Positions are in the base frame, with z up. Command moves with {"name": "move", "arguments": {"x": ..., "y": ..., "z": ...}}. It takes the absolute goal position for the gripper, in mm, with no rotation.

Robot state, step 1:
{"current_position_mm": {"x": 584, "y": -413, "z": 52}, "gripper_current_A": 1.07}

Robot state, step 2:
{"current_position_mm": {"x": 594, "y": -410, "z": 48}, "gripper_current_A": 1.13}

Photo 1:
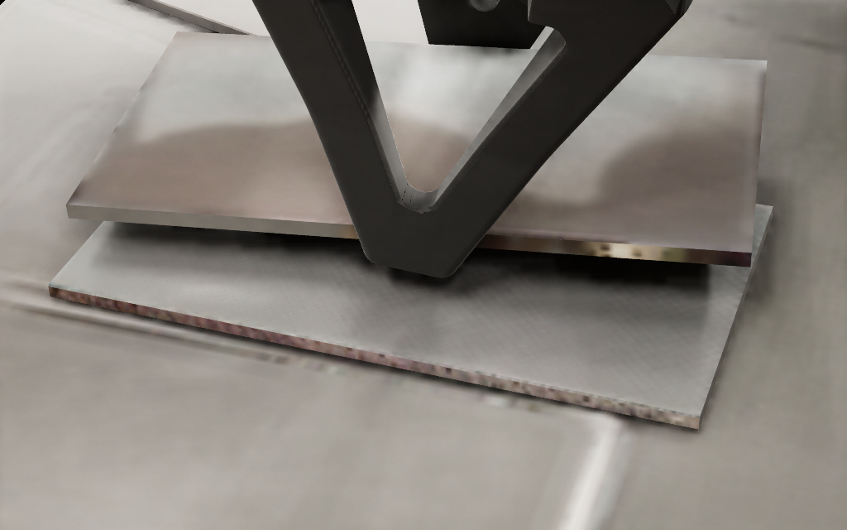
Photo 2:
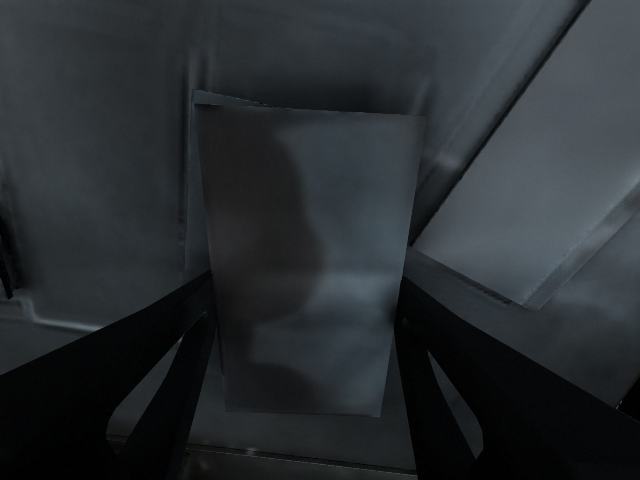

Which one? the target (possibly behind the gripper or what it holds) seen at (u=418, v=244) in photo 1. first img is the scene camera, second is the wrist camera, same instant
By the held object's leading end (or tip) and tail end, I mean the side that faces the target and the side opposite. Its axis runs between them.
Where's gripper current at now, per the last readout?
1.13 A

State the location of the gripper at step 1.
{"x": 584, "y": -413, "z": 52}

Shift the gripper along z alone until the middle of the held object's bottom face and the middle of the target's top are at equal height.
{"name": "move", "arguments": {"x": 594, "y": -410, "z": 37}}
